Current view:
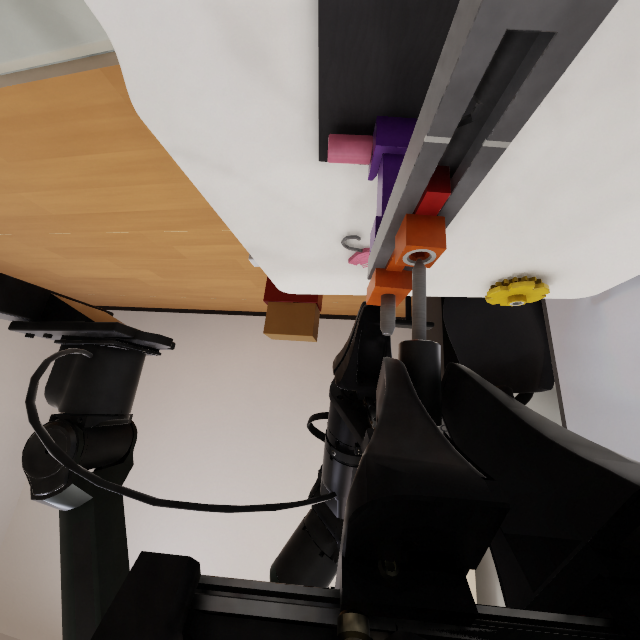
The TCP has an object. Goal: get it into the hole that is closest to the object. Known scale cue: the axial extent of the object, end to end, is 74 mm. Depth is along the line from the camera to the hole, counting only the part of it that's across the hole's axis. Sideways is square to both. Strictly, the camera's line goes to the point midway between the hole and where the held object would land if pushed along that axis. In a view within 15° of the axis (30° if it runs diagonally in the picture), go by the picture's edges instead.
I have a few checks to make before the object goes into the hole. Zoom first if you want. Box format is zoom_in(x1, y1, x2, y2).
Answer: zoom_in(370, 230, 470, 330)
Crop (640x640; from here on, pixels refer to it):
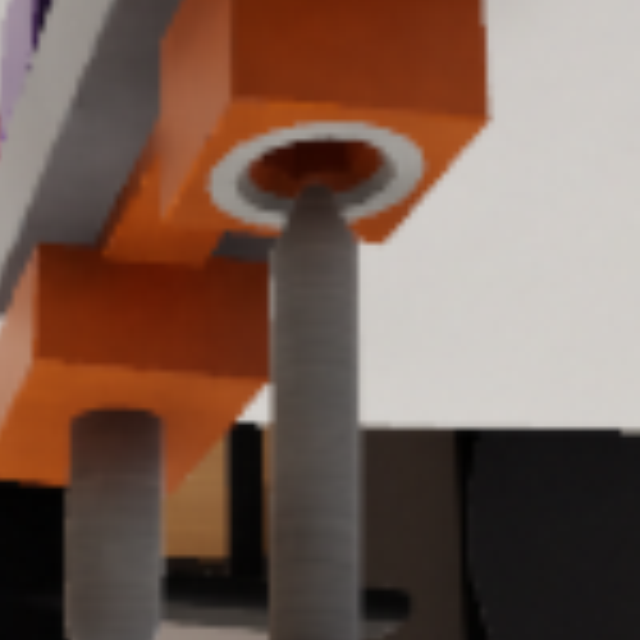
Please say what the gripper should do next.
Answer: Tilt the object's tail end 4° to the near side, pivoting on its leading end. Then push it straight in.
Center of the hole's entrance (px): [313, 178]
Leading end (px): [315, 187]
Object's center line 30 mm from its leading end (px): [313, 578]
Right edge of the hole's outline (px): [388, 170]
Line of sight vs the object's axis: 64°
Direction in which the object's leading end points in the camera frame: [0.09, -0.97, 0.22]
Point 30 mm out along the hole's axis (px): [321, 560]
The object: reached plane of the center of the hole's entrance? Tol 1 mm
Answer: Yes
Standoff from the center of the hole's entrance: 0.7 mm
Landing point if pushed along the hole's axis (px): [315, 178]
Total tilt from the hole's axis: 4°
